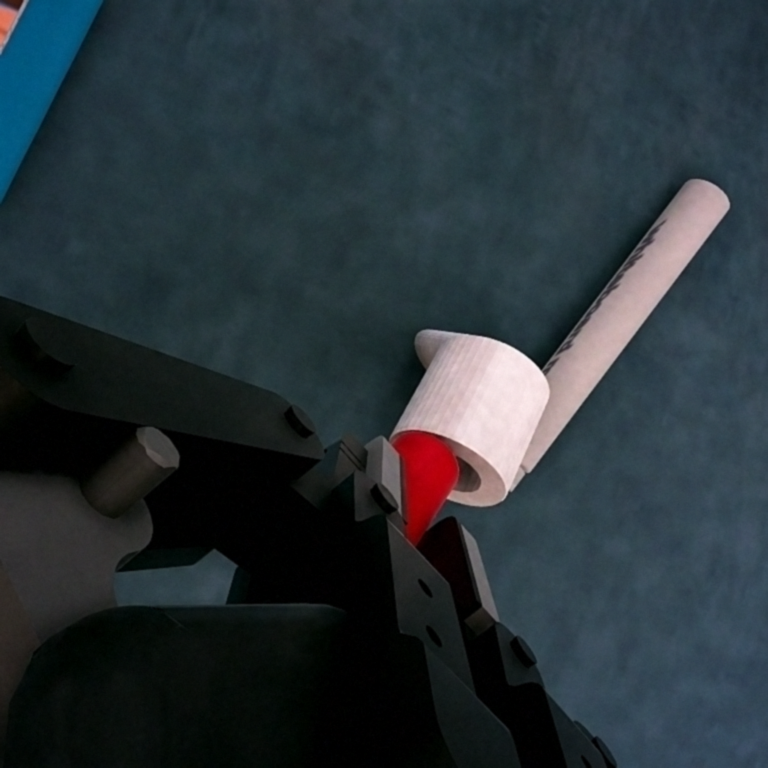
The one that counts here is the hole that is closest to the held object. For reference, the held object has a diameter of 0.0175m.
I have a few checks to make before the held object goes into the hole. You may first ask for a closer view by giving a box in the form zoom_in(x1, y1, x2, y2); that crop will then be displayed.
zoom_in(390, 380, 550, 540)
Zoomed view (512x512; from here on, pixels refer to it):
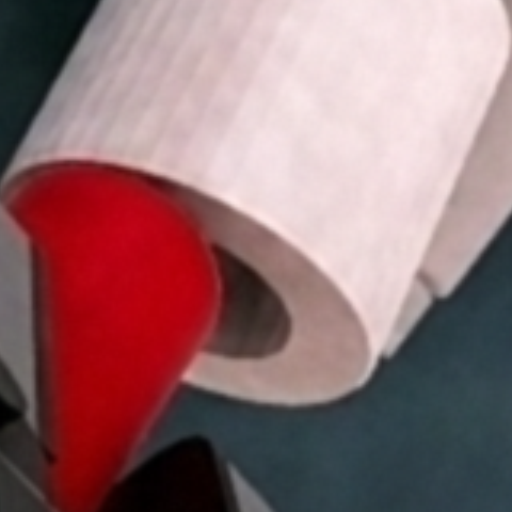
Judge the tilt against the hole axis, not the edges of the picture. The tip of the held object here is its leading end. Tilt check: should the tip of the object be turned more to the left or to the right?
left
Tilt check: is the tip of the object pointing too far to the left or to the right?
right
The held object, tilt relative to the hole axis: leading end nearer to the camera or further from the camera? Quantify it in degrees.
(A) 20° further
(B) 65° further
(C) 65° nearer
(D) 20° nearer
A
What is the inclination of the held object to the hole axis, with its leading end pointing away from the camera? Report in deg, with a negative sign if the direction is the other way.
20
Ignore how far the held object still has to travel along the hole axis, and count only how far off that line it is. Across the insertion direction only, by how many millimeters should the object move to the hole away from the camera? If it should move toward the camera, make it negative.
+5.6 mm
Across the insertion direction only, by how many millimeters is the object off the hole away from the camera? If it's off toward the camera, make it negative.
-5.6 mm
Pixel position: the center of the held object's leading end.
(115, 257)
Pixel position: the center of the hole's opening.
(178, 287)
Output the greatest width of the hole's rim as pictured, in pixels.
245
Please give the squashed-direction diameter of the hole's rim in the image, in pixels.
107
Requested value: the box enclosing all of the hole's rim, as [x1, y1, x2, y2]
[68, 211, 292, 358]
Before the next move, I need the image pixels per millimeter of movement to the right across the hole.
13.3
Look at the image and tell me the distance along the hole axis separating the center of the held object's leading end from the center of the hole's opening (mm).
3.0
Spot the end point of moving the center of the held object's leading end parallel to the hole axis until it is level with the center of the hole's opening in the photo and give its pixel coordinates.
(131, 225)
